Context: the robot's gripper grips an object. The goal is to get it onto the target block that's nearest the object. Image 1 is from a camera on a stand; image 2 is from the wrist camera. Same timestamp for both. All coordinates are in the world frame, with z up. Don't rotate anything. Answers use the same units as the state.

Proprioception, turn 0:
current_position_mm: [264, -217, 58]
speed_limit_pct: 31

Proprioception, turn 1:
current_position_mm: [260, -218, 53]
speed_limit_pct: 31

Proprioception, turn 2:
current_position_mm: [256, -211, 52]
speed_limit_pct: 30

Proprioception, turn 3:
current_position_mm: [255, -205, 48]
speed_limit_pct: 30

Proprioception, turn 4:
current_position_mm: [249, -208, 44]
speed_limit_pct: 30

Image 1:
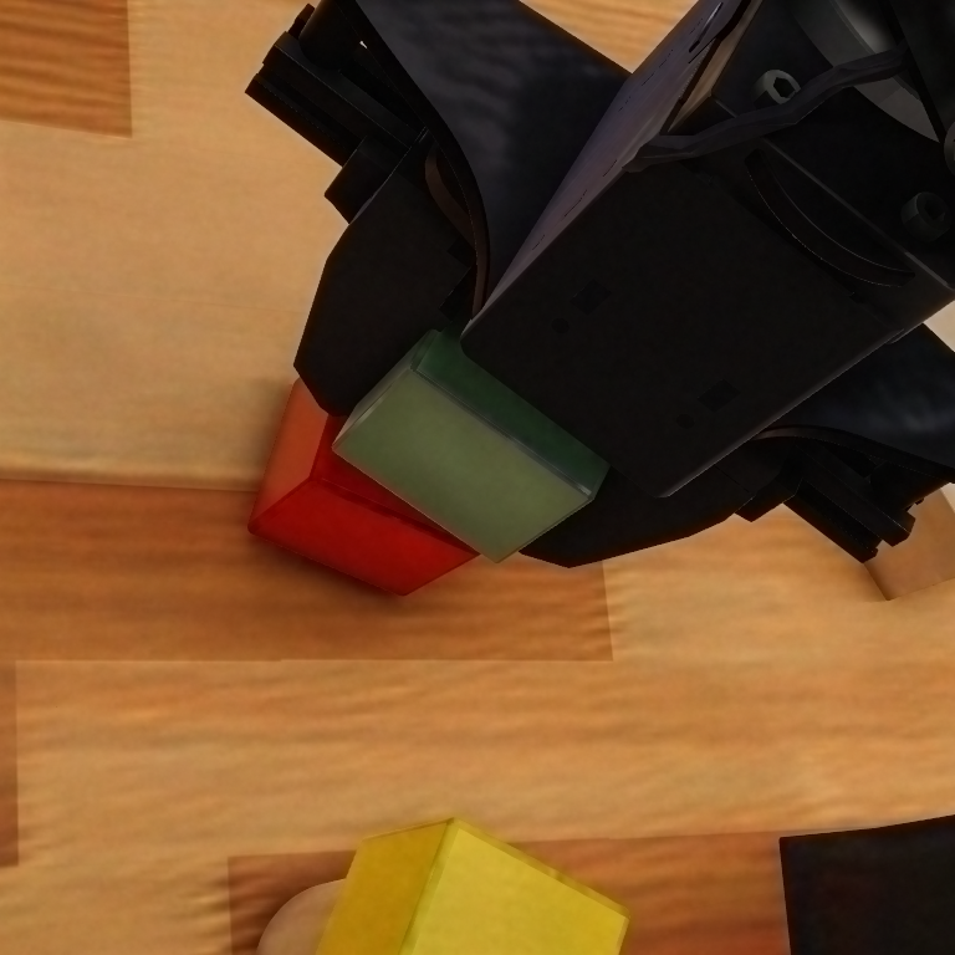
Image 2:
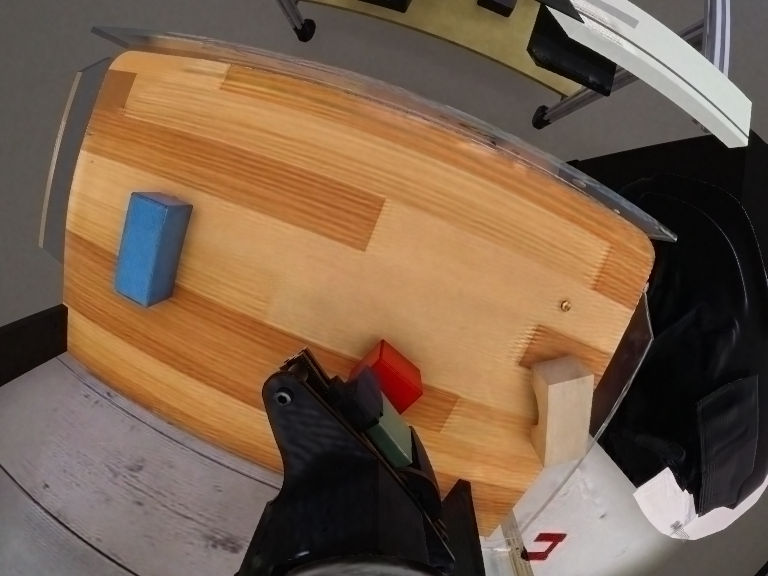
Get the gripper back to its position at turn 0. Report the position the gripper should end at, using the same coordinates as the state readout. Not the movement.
[264, -217, 58]
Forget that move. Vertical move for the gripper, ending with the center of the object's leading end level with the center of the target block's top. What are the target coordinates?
[249, -208, 25]
